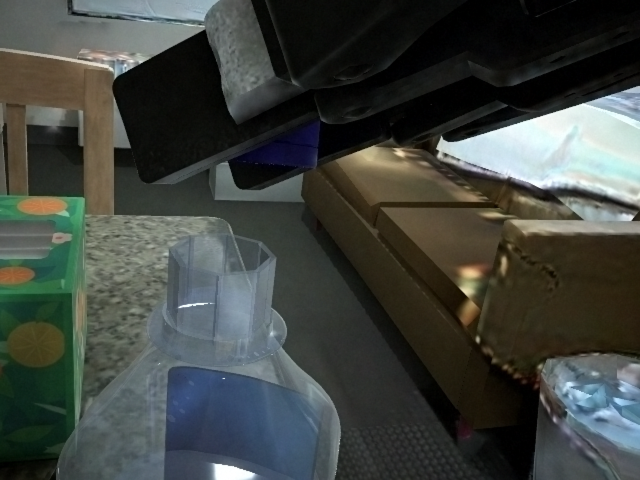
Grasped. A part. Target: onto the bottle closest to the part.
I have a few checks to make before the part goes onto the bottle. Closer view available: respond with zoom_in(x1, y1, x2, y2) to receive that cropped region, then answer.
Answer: zoom_in(110, 70, 390, 350)
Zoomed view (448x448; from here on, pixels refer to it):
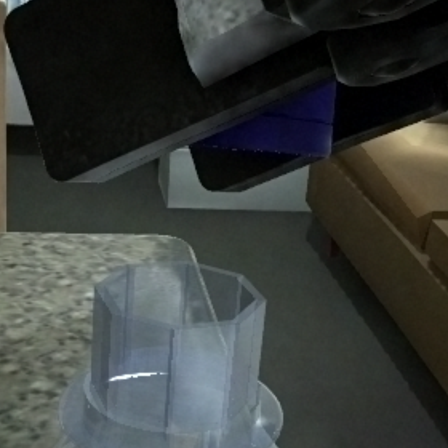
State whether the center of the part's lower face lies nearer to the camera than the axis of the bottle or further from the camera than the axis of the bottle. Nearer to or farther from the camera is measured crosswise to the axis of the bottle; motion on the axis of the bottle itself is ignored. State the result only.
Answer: nearer
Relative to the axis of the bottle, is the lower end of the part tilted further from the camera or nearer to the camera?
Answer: nearer
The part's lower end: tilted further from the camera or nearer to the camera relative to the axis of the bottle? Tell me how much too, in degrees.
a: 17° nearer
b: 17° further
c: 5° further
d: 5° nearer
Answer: a
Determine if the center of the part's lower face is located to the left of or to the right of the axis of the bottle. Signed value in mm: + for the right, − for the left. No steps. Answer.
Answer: 3.3
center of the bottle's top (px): [181, 292]
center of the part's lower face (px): [217, 147]
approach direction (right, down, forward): [-0.12, 0.92, 0.38]
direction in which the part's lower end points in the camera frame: [-0.09, 0.99, 0.10]
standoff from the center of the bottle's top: 22.7 mm
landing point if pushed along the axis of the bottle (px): [204, 306]
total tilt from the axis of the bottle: 17°
